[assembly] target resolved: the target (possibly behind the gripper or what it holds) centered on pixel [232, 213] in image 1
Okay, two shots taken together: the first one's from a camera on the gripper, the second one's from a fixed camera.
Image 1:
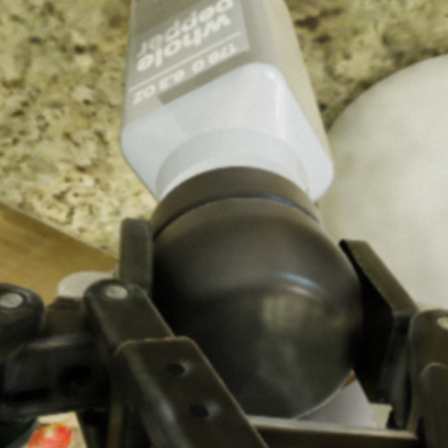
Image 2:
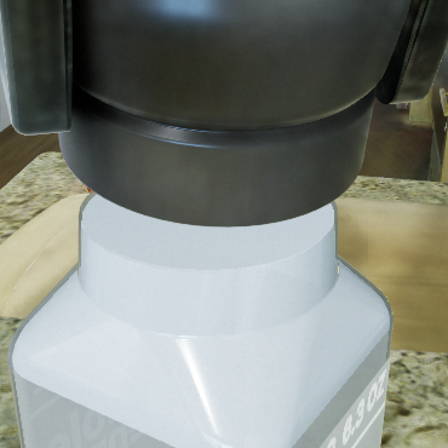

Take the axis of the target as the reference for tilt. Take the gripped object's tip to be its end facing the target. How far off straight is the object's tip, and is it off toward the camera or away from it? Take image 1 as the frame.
9°, away from the camera

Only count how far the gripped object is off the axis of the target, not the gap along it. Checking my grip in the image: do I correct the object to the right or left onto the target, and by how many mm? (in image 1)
Right, 1 mm

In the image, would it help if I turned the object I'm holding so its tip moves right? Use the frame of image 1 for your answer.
Yes

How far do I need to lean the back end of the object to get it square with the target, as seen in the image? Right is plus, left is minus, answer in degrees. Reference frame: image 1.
-3°

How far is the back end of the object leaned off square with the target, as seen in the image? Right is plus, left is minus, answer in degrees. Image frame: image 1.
3°
